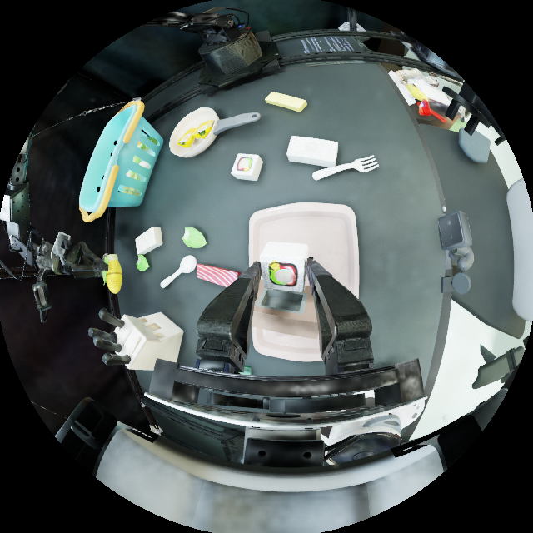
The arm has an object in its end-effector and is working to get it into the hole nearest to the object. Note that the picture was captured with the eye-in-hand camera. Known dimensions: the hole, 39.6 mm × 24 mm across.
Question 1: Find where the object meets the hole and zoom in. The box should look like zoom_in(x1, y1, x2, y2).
zoom_in(240, 220, 340, 320)
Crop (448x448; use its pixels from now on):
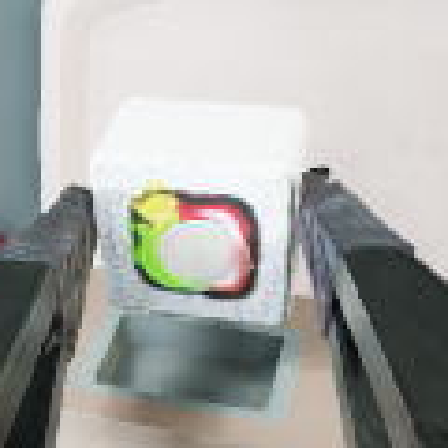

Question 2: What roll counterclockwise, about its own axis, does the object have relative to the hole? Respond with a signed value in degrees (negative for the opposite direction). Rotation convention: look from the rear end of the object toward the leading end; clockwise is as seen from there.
2

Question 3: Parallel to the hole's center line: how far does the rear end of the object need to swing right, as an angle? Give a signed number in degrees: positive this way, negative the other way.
0

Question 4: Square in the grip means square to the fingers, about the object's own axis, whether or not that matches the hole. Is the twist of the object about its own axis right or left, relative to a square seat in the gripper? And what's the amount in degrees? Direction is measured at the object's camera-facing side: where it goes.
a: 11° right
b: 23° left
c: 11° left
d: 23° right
c

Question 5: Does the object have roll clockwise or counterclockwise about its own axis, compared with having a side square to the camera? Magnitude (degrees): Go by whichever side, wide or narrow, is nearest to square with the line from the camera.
11° clockwise

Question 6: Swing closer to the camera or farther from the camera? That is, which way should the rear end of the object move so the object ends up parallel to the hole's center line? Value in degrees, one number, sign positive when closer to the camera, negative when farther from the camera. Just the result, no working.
1
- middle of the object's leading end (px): (205, 287)
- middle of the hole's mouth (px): (190, 359)
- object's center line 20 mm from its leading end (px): (204, 209)
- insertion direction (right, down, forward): [0.08, 0.81, 0.59]
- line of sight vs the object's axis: 49°
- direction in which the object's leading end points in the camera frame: [0.07, 0.81, 0.58]
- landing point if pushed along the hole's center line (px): (206, 363)
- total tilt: 1°
